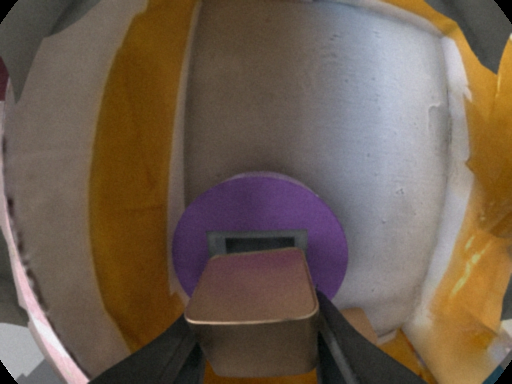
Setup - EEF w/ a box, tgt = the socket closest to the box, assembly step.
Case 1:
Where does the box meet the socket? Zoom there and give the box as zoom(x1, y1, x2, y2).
zoom(180, 200, 360, 380)
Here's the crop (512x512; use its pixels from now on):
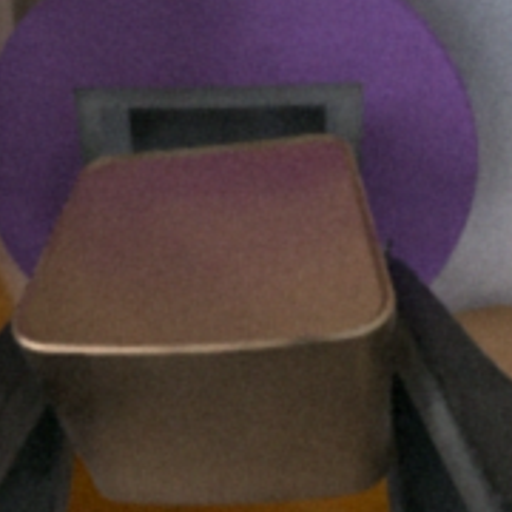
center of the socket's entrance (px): (221, 198)
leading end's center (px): (229, 233)
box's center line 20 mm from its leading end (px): (225, 307)
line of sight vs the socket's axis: 32°
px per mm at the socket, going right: 4.9
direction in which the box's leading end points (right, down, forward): [0.05, -0.24, 0.97]
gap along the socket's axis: 12.2 mm
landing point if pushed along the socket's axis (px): (232, 200)
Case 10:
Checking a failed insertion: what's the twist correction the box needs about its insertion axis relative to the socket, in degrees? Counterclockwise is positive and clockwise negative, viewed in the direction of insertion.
-6°
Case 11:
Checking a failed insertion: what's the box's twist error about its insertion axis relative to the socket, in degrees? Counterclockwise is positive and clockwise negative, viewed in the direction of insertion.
6°
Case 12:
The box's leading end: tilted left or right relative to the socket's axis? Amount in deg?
2° left
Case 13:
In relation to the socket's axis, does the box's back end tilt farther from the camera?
yes
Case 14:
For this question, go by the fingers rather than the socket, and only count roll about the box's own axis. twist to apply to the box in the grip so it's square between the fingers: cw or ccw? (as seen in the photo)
cw
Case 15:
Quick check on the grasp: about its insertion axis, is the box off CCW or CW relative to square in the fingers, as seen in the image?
CCW
